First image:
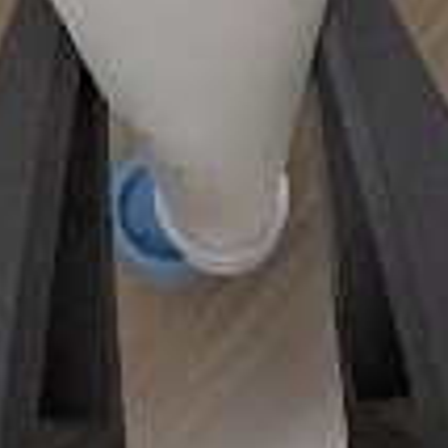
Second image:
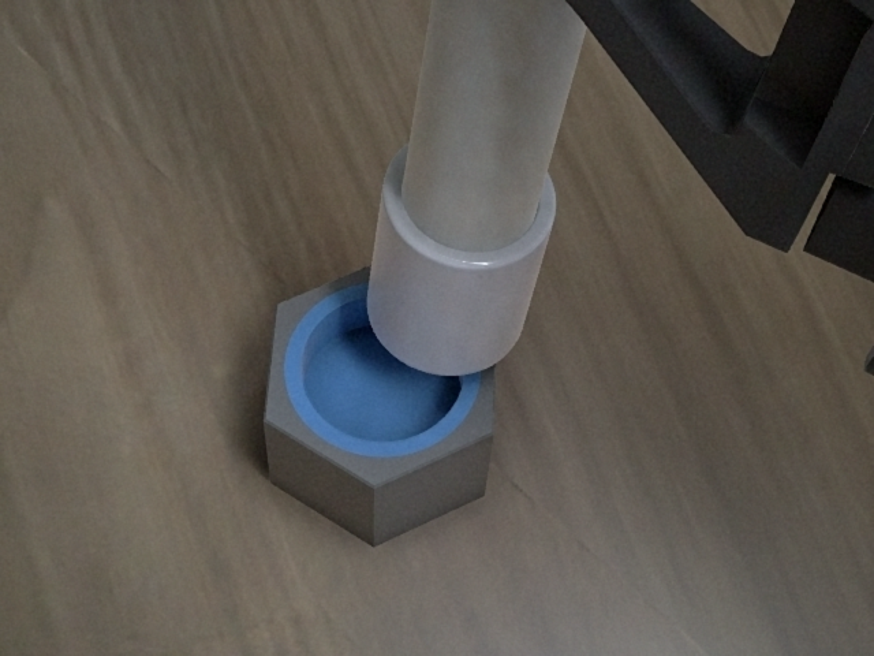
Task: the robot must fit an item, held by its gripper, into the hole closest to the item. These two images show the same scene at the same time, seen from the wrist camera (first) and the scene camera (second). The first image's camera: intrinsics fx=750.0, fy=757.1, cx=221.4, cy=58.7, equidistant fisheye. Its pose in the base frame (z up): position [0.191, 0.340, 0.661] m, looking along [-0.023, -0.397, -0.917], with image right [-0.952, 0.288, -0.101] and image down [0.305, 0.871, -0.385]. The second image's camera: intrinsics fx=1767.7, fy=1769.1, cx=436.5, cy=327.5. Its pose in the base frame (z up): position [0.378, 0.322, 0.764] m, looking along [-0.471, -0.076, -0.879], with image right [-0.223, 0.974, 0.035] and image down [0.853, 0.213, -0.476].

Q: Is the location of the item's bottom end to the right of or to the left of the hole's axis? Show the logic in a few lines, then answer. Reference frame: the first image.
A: Lower end at (224, 219), hole at (171, 205)
Gap along the axis ≈ 3.5 mm
Pushed straight in, it lands at (226, 221)
Its miss has a component of 54.5 px to the right
Scale that way ≈ 3.25 px/mm
Offset = 54.5 / 3.25 = 16.8 mm
Answer: right

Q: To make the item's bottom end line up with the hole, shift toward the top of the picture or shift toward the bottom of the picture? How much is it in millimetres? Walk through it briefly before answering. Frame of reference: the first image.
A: Lower end at (224, 219), hole at (171, 205)
Gap along the axis ≈ 3.5 mm
Pushed straight in, it lands at (226, 221)
Its miss has a component of 17.0 px toward the bottom of the picture
Scale that way ≈ 3.23 px/mm
Offset = 17.0 / 3.23 = 5.3 mm
Answer: up, 5.3 mm

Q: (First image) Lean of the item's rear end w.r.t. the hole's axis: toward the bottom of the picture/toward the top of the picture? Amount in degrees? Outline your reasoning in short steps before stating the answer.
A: Lower end at (224, 219)
50 mm back along its center line: (220, 188)
If it were straight, that would be at (204, 180)
The difference has a component of 8.5 px toward the bottom of the picture
At about 4.17 px/mm, that's 8.5 / 4.17 = 2.0 mm
Its rear end leans asin(2.0 / 50) = 2° that way, so its lower end points toward the top of the picture
Answer: down, 2°

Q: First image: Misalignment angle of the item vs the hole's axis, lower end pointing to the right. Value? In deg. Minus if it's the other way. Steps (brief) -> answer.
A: Lower end at (224, 219)
50 mm back along its center line: (220, 188)
If it were straight, that would be at (204, 180)
The difference has a component of 16.6 px to the right
At about 4.24 px/mm, that's 16.6 / 4.24 = 3.9 mm
Its rear end leans asin(3.9 / 50) = 4° that way, so its lower end points to the left
Answer: -4
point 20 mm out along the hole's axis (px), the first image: (160, 191)
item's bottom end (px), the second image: (445, 309)
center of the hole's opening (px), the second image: (382, 367)
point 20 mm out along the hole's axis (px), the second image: (383, 321)
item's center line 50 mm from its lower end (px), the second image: (475, 169)
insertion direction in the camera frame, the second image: [-0.04, 0.48, 0.88]
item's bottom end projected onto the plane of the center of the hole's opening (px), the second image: (444, 317)

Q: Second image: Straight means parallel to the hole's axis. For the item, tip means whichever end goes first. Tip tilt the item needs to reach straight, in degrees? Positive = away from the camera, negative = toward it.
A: +3°

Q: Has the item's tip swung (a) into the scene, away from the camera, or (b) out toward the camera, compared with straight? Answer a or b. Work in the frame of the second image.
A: b
